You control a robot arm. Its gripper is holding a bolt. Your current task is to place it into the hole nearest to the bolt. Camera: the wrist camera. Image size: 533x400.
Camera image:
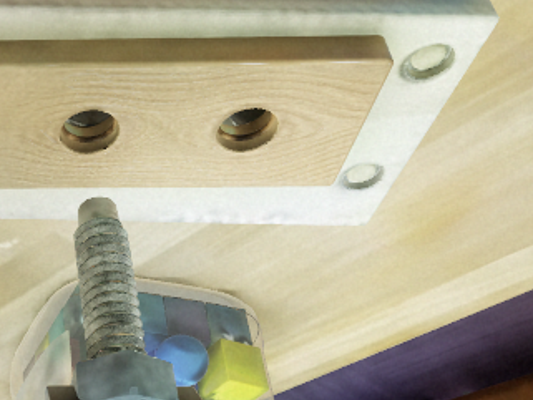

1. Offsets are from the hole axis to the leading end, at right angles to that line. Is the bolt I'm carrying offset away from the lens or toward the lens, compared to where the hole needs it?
It's offset toward the lens.
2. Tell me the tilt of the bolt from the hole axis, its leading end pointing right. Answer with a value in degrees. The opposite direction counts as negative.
-1
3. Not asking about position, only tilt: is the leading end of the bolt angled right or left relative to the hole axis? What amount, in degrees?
Left, 1°
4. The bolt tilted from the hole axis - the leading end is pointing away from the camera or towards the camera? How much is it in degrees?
Towards, 1°
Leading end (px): (96, 207)
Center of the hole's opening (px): (89, 132)
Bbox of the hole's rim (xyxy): [60, 110, 118, 153]
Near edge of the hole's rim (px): (87, 111)
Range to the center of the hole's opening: 21.5 cm
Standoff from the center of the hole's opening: 25.0 mm
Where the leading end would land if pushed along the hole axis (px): (87, 125)
